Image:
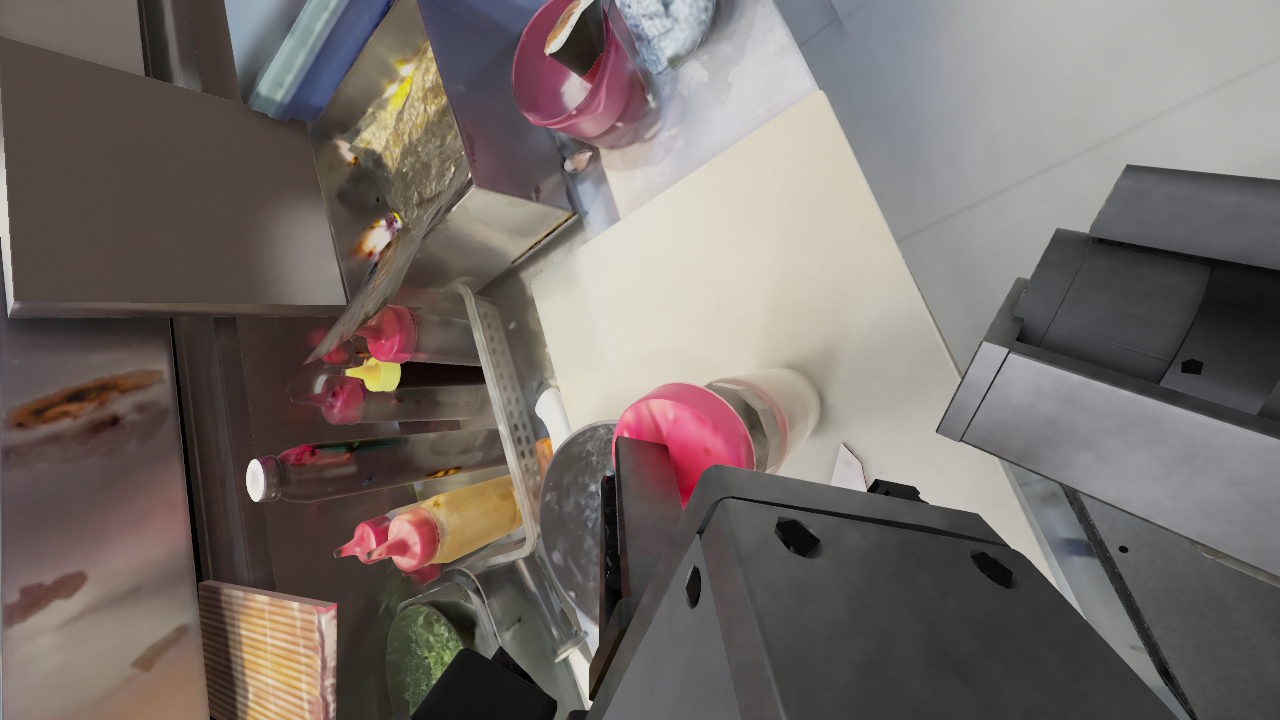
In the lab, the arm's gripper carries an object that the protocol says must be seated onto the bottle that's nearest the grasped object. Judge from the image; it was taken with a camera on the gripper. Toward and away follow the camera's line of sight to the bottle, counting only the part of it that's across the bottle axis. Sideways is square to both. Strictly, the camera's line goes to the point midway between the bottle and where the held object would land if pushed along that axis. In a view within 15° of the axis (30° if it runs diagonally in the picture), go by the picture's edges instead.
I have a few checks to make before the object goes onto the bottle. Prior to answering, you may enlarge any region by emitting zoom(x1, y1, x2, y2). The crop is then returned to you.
zoom(570, 320, 850, 600)
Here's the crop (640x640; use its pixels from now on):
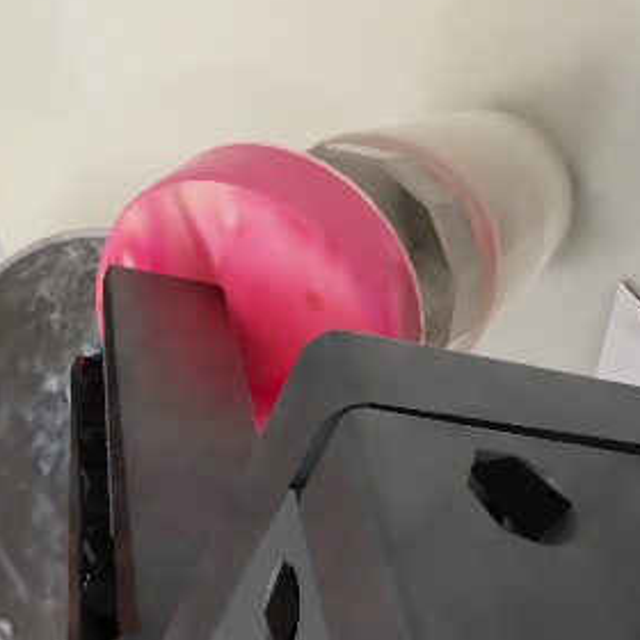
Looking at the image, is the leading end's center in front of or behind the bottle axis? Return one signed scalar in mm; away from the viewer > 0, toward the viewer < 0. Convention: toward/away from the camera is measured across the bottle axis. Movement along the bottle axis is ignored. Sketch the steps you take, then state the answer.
Leading end at [271, 297], bottle at [329, 276]
Gap along the axis ≈ 26.9 mm
Pushed straight on, it lands at [328, 278]
Its miss has a component of 2.5 px away from the viewer
Scale that way ≈ 4.33 px/mm
Offset = 2.5 / 4.33 = 0.6 mm
=> +0.6
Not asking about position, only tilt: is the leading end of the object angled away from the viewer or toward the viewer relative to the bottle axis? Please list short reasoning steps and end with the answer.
Leading end at [271, 297]
50 mm back along its center line: [108, 413]
If it were straight, that would be at [124, 348]
The difference has a component of 40.5 px away from the viewer
At about 5.33 px/mm, that's 40.5 / 5.33 = 7.6 mm
Its back end leans asin(7.6 / 50) = 9° that way, so its leading end points toward the viewer
=> Toward
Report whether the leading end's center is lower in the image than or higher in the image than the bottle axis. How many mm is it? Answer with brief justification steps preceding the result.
Leading end at [271, 297], bottle at [329, 276]
Gap along the axis ≈ 26.9 mm
Pushed straight on, it lands at [328, 278]
Its miss has a component of 1.6 px toward the bottom of the picture
Scale that way ≈ 4.85 px/mm
Offset = 1.6 / 4.85 = 0.3 mm
=> Lower, 0.3 mm
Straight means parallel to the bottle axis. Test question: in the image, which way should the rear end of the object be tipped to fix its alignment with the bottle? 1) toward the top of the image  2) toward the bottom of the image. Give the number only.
1
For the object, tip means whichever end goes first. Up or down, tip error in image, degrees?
Up 10°
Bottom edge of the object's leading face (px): [341, 447]
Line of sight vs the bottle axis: 25°
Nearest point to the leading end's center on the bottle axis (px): [273, 295]
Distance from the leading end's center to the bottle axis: 0.7 mm
